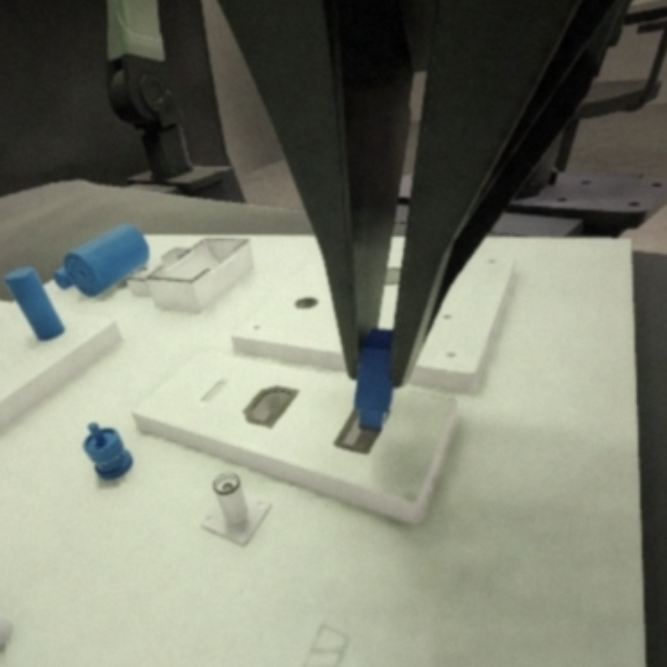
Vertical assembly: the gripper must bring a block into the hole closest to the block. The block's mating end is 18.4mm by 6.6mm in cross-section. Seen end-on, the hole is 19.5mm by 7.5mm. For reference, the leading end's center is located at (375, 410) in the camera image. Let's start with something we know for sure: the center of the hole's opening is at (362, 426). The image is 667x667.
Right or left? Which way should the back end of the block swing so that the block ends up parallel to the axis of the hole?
Left
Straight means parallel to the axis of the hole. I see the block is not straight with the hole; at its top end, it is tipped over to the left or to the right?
It is tipped to the right.
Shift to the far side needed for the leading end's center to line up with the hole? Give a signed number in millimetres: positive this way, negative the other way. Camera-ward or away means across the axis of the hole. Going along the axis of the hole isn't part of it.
7.4
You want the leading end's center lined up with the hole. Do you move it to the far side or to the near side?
Far side
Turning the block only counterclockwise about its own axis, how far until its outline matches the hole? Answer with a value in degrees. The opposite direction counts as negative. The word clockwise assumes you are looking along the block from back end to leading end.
-9
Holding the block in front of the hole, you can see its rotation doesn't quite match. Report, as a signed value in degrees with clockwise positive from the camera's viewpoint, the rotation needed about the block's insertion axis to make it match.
+9 degrees
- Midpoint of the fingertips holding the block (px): (378, 382)
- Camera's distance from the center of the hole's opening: 14.7 cm
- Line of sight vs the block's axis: 47°
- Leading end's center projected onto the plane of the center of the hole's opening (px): (374, 442)
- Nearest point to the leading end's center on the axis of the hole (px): (363, 394)
